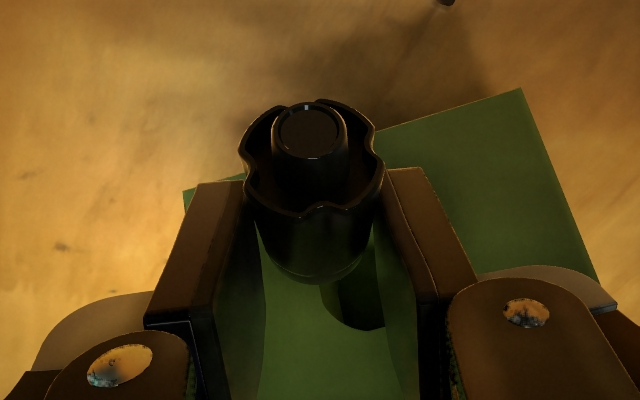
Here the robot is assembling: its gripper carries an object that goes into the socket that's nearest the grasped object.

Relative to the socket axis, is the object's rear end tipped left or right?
Right

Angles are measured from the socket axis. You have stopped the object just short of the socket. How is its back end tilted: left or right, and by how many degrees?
Right, 13.0°

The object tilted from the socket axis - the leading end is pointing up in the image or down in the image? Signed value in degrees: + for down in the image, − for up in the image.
7.7

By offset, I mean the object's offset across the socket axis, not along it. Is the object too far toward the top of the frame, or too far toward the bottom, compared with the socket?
Too far toward the top

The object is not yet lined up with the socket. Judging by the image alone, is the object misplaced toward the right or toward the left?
Toward the left
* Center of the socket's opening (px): [373, 270]
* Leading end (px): [316, 239]
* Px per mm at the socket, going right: 5.8
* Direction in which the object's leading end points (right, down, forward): [0.03, 0.51, 0.86]
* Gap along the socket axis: 13.4 mm
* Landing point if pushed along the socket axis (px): [335, 264]
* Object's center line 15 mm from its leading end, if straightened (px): [287, 204]
